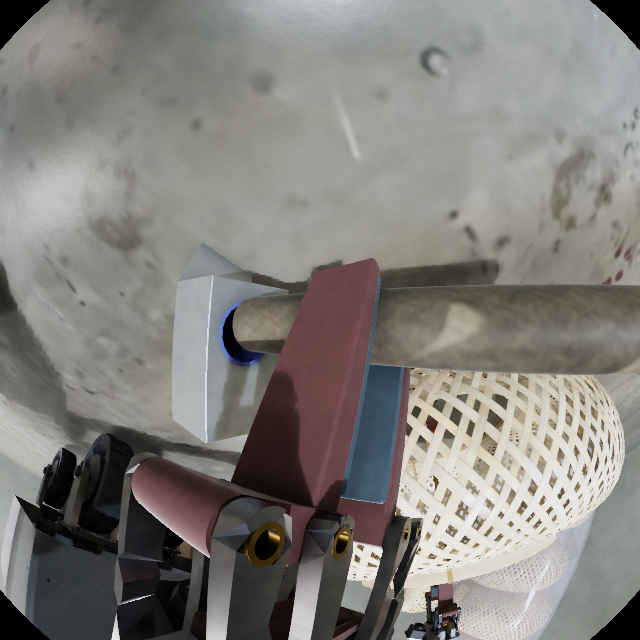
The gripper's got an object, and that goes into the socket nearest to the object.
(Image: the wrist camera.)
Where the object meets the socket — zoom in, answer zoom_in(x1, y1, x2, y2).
zoom_in(170, 240, 440, 510)
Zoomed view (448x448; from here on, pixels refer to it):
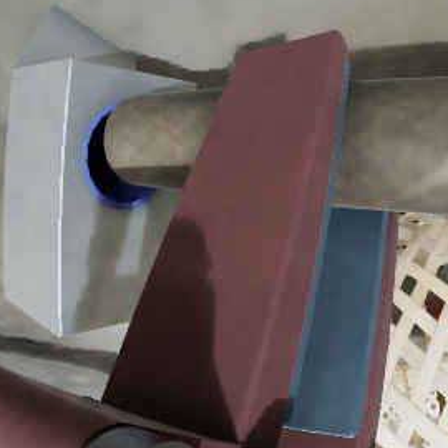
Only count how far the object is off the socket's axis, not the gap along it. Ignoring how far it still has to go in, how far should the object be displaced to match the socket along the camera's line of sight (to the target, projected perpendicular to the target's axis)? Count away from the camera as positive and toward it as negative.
-2.2 mm
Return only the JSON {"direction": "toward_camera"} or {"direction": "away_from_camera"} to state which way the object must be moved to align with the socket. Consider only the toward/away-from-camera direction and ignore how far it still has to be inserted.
{"direction": "toward_camera"}
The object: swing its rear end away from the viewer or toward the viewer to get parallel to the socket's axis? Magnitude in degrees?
0°
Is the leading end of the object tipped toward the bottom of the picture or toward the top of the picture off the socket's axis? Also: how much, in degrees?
Down, 1°
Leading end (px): [136, 139]
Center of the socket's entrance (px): [127, 155]
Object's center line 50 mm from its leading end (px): [295, 143]
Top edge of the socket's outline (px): [131, 106]
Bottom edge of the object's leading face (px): [133, 183]
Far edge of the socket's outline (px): [163, 157]
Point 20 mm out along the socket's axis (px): [179, 160]
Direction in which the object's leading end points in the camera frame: [-0.78, -0.01, 0.62]
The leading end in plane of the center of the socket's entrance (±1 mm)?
Yes
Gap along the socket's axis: 0.4 mm
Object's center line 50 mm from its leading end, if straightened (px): [295, 149]
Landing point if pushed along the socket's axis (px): [135, 139]
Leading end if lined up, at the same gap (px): [128, 155]
